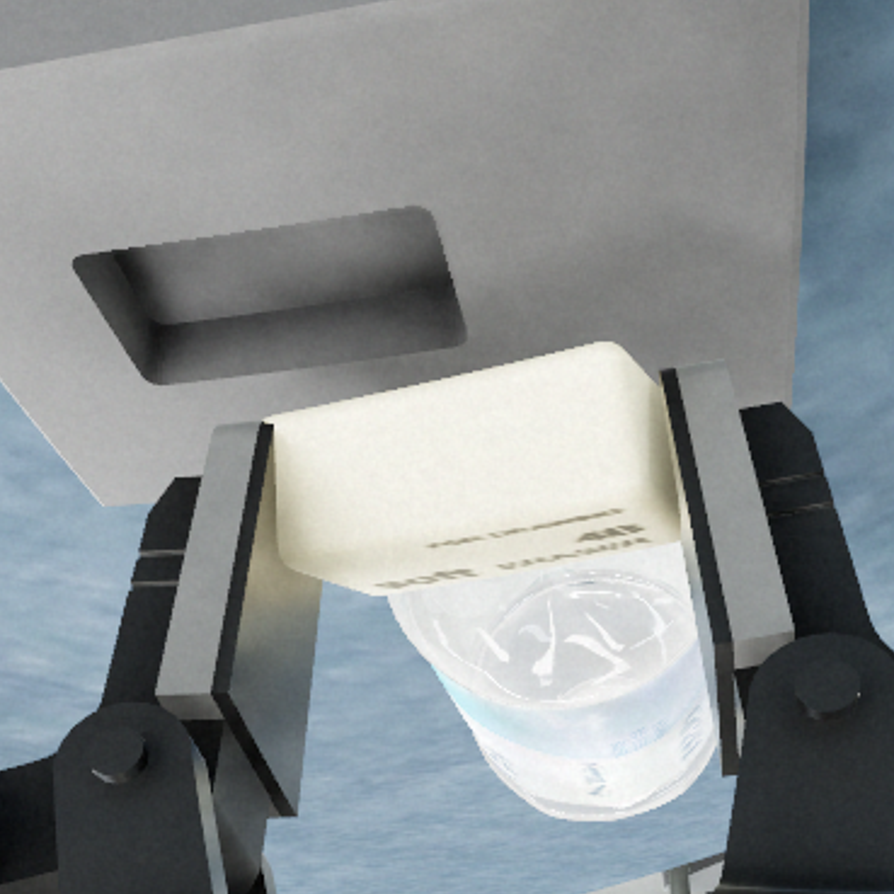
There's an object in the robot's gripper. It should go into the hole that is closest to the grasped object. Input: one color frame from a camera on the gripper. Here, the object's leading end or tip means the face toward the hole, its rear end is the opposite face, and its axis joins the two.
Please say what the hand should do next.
Tilt the object's rear end 12 degrees towards the camera, pivoting on its leading end. Roll it 14 degrees clockwise, as seen from its rear end. Shift the object 22 mm left and 3 mm away from the camera. Then guide it straight in.
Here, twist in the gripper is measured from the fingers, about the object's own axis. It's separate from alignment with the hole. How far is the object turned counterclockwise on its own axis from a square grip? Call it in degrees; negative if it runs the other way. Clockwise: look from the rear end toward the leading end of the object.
14
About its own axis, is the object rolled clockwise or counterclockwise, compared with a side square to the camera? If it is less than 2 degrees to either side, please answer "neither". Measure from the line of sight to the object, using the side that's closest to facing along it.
Counterclockwise
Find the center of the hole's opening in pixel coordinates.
(275, 305)
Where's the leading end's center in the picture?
(473, 411)
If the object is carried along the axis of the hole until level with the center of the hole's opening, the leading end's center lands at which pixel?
(462, 286)
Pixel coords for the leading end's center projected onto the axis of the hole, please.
(272, 430)
